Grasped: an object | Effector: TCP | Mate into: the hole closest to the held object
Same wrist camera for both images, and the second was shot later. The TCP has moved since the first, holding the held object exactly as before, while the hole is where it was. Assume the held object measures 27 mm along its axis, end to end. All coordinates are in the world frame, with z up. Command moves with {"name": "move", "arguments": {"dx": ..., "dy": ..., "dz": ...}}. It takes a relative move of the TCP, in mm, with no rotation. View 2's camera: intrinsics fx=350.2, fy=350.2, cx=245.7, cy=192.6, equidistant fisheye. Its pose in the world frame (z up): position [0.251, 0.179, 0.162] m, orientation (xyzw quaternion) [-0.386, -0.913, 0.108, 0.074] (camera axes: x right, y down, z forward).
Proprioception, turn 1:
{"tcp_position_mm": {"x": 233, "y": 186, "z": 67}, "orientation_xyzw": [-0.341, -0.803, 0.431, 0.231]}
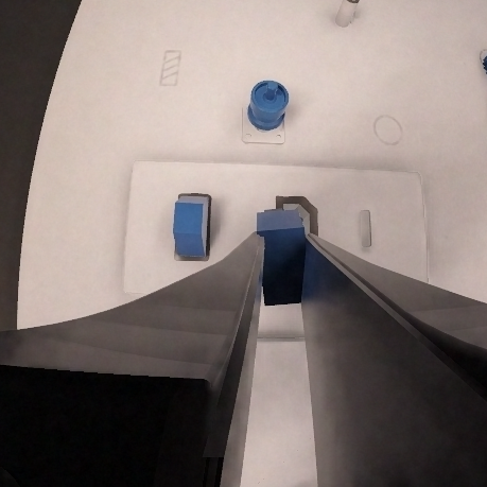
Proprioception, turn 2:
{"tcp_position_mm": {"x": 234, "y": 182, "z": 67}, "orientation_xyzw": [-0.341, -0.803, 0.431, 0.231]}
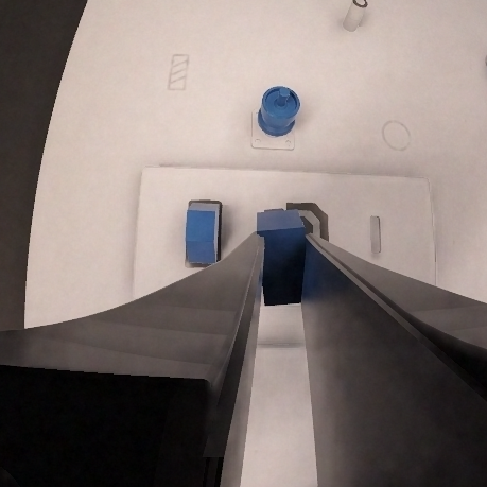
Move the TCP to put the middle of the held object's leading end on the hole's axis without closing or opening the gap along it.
{"name": "move", "arguments": {"dx": -9, "dy": 8, "dz": 0}}
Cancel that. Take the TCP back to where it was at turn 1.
{"name": "move", "arguments": {"dx": -1, "dy": 4, "dz": 0}}
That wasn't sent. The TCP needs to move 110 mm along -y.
{"name": "move", "arguments": {"dx": 0, "dy": -110, "dz": 0}}
